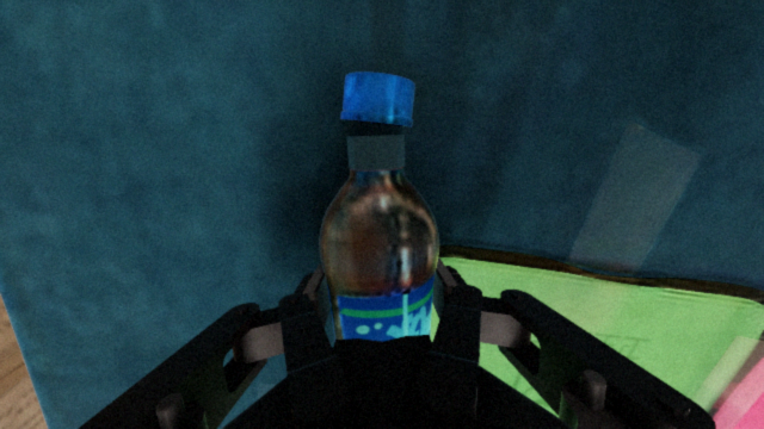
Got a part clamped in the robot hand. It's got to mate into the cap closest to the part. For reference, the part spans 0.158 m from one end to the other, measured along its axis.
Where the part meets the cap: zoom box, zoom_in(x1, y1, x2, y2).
zoom_in(250, 60, 510, 320)
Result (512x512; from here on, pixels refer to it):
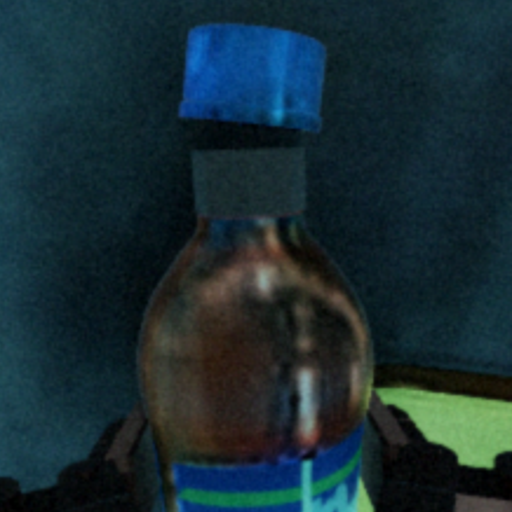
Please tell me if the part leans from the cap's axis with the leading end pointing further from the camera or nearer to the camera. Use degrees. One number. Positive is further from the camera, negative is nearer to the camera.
+1
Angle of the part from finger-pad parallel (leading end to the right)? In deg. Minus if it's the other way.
+1
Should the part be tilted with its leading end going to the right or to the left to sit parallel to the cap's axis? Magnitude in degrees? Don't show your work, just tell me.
Right, 7 deg
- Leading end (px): [248, 149]
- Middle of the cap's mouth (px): [250, 124]
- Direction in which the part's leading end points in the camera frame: [-0.03, -0.95, -0.30]
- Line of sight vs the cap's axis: 89 deg
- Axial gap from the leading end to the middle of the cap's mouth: 5.3 mm
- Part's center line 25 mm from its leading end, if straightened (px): [239, 255]
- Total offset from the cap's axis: 0.4 mm
